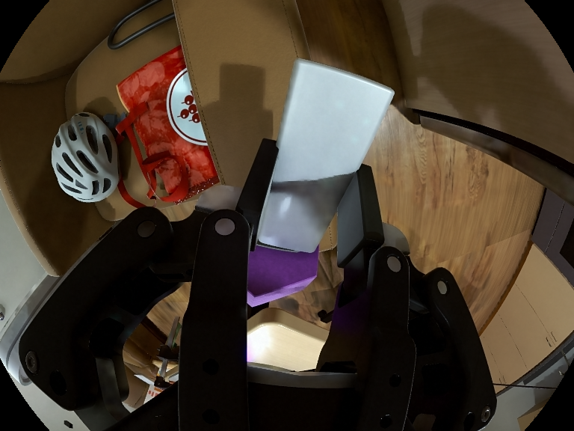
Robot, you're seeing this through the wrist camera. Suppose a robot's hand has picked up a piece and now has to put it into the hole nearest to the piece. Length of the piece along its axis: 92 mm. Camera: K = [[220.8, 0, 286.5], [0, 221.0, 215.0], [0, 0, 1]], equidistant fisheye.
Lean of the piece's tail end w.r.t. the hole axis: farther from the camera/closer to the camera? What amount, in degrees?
7° farther
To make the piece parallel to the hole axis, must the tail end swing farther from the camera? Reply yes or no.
No
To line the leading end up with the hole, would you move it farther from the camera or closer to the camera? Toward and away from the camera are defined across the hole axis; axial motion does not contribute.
Farther
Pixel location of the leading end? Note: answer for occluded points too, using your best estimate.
(286, 243)
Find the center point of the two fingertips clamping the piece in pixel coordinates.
(311, 169)
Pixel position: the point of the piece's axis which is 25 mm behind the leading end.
(297, 214)
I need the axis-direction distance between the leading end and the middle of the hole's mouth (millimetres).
1
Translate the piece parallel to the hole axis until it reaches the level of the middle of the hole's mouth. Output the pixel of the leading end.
(286, 244)
